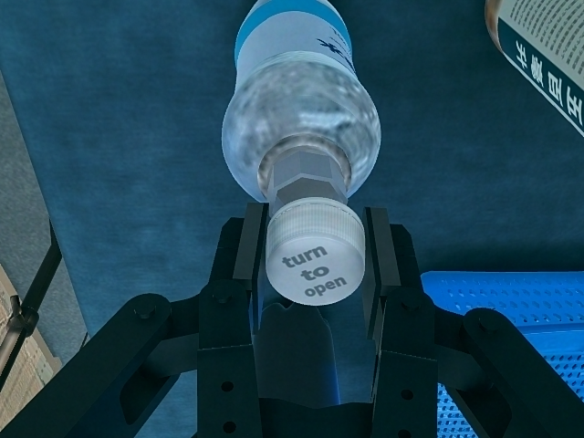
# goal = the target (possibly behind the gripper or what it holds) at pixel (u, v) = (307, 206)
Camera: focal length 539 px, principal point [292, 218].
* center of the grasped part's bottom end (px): [315, 236]
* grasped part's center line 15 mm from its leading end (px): [315, 268]
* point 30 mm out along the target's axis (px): [314, 270]
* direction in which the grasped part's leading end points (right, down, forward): [0.04, -0.60, 0.80]
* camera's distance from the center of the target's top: 17.0 cm
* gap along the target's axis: 5 mm
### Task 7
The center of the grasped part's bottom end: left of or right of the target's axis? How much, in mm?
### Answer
right, 1 mm
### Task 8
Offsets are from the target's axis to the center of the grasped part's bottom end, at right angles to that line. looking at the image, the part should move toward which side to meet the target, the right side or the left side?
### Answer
the left side
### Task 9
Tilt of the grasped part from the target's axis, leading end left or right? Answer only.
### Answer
right
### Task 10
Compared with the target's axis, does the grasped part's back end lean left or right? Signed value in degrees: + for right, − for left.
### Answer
-4
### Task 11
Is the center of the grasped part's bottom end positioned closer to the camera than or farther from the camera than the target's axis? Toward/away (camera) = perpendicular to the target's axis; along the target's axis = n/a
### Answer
farther
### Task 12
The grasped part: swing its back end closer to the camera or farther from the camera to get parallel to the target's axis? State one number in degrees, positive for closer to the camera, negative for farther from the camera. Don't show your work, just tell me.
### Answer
0
